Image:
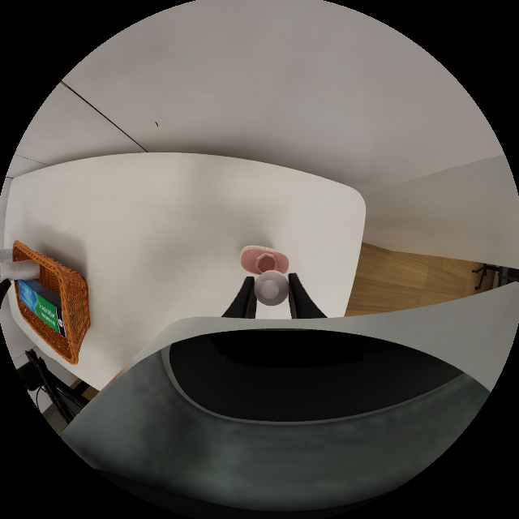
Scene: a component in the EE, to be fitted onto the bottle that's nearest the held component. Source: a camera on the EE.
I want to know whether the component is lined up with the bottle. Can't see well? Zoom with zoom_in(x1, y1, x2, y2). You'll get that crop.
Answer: zoom_in(230, 230, 330, 330)
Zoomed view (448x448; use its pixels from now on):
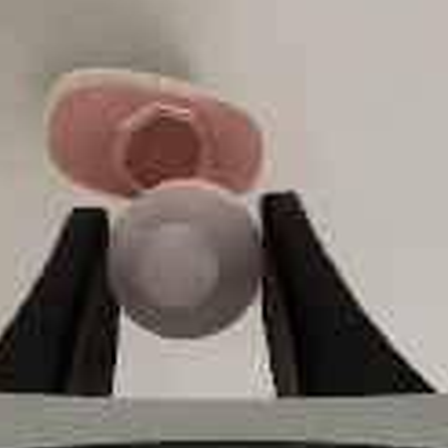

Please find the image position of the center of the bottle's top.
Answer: (168, 160)

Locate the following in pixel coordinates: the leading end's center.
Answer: (188, 250)

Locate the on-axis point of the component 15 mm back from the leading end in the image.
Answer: (183, 266)

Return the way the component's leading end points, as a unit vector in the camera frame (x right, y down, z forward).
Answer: [0.12, -0.03, 0.99]

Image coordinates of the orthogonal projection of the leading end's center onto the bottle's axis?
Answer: (176, 169)

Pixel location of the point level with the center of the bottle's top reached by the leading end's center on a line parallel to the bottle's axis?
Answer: (180, 234)

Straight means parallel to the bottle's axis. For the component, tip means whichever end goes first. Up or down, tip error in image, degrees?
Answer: Down 4°

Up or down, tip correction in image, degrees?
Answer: Up 4°

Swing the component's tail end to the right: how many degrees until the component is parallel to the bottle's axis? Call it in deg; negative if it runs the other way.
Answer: +10

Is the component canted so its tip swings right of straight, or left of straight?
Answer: Right

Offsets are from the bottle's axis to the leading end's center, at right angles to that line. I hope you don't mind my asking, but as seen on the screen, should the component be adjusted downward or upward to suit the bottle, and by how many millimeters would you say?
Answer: Upward, 14 mm

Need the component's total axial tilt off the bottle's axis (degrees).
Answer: 11°
